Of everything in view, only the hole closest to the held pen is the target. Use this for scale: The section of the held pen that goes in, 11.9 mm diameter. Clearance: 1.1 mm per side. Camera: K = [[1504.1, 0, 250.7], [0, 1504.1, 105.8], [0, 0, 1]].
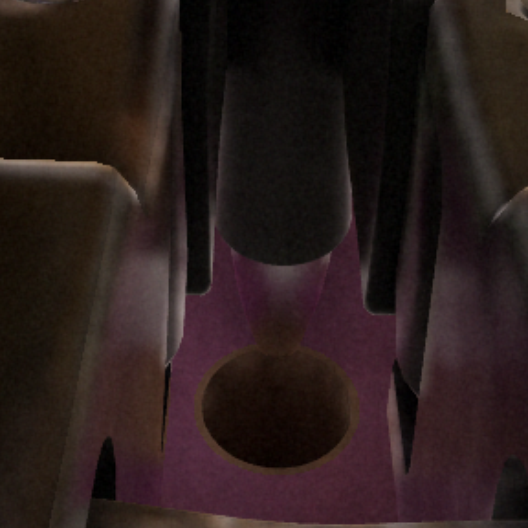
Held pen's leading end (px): (277, 344)
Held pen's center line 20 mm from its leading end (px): (283, 192)
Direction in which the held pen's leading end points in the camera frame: [-0.01, 0.76, 0.65]
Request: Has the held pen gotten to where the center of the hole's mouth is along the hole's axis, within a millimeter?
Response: No
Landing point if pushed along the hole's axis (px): (276, 374)
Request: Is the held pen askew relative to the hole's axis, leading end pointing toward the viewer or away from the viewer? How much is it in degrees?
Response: 0°
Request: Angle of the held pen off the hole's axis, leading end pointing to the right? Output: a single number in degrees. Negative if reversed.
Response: 0
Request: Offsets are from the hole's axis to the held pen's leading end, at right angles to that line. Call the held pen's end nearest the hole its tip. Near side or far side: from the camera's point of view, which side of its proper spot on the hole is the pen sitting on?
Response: Far side
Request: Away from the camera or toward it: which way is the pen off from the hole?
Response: away
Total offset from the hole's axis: 4 mm
